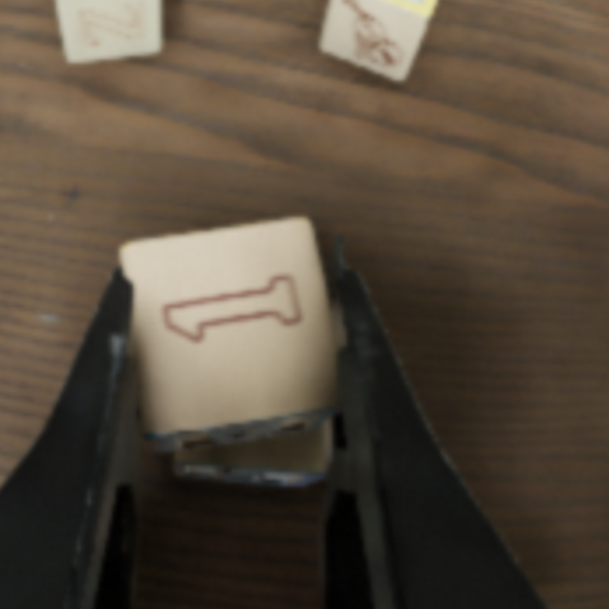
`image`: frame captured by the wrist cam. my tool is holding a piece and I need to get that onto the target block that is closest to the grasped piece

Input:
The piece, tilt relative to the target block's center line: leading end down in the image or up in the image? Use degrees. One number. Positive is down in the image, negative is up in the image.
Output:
-3
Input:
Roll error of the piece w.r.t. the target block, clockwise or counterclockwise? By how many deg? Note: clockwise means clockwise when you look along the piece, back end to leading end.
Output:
counterclockwise, 15 degrees
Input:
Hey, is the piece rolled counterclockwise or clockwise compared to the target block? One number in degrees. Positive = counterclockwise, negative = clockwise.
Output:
15
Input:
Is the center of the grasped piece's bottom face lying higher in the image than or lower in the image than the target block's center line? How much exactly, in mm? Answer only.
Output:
higher, 4.7 mm
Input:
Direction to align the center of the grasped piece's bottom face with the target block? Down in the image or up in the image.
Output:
down
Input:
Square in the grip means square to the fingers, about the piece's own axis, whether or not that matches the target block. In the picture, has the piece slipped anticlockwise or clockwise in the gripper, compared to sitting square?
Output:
anticlockwise
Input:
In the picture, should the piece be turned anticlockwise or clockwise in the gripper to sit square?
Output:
clockwise
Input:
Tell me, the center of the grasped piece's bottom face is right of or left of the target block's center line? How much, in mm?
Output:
left, 6.5 mm
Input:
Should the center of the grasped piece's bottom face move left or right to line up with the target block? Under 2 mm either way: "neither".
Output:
right
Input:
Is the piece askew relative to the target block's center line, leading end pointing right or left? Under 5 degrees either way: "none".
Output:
none
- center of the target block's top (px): [259, 394]
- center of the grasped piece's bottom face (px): [227, 363]
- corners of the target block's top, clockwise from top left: [194, 313], [333, 327], [326, 476], [176, 463]
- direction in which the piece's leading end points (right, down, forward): [0.02, 0.48, 0.88]
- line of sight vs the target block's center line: 14 degrees
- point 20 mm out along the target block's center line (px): [272, 369]
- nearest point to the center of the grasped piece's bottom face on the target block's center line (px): [263, 387]
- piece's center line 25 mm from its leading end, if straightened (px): [239, 322]
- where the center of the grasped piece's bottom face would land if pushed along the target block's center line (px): [225, 371]
